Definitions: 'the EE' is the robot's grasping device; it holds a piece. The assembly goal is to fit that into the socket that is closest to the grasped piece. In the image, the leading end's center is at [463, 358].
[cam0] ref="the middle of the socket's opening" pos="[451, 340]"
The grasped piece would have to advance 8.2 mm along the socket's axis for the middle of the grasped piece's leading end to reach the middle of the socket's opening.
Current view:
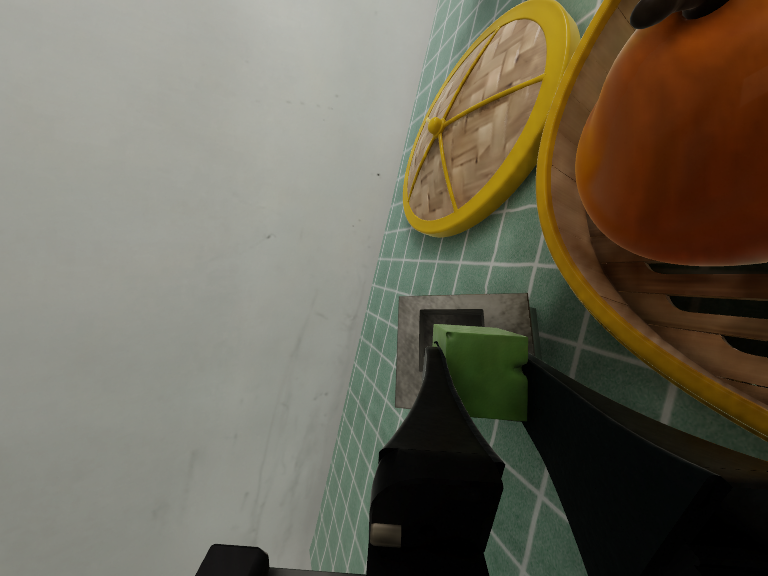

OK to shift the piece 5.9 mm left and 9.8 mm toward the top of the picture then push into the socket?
No. Swing the piece's tail end 16.2° left and 14.4° toward the top of the picture, pivoting on its leading end. Turn it 2.6° counterclockwise, as seen from its tail end. Then make that move, and push it straight in.
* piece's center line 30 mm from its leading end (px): [486, 375]
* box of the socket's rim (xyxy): [418, 308, 488, 377]
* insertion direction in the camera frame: [0.30, 0.28, 0.91]
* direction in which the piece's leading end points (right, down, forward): [0.01, 0.05, 1.00]
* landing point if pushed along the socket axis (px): [463, 358]
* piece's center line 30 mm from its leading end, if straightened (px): [463, 356]
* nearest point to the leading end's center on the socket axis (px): [450, 339]
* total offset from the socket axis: 11.5 mm
